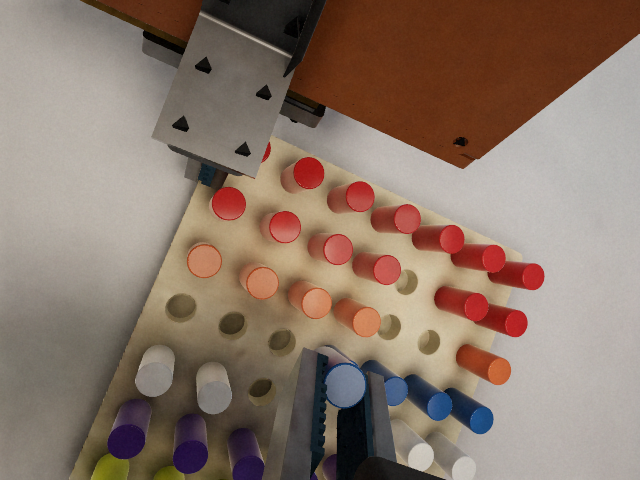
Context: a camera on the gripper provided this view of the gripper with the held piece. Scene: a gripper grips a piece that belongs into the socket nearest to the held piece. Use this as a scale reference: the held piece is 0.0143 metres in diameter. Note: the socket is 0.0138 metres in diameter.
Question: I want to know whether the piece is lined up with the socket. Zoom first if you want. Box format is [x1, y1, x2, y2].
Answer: [230, 280, 400, 450]
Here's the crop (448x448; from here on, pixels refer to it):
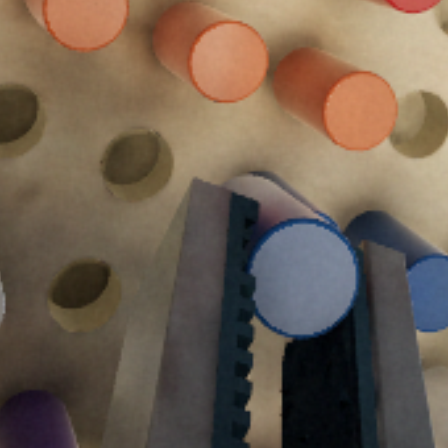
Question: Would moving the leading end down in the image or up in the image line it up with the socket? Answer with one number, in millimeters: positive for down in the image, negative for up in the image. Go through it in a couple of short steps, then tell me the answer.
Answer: Leading end at (246, 221), socket at (137, 165)
Gap along the axis ≈ 48.5 mm
Pushed straight in, it lands at (174, 148)
Its miss has a component of 14.2 px up in the image
Scale that way ≈ 5.15 px/mm
Offset = 14.2 / 5.15 = 2.8 mm
Answer: 2.8
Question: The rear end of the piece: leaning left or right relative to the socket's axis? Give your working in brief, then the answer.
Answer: Leading end at (246, 221)
30 mm back along its center line: (286, 261)
If it were straight, that would be at (313, 289)
The difference has a component of 26.0 px left
At about 7.33 px/mm, that's 26.0 / 7.33 = 3.5 mm
Its rear end leans asin(3.5 / 30) = 7° that way, so its leading end points right
Answer: Left
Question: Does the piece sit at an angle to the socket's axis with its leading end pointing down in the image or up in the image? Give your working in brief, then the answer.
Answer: Leading end at (246, 221)
30 mm back along its center line: (286, 261)
If it were straight, that would be at (313, 289)
The difference has a component of 29.3 px up in the image
At about 7.64 px/mm, that's 29.3 / 7.64 = 3.8 mm
Its rear end leans asin(3.8 / 30) = 7° that way, so its leading end points down in the image
Answer: Down
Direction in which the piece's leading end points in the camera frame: [-0.16, 0.10, 0.98]
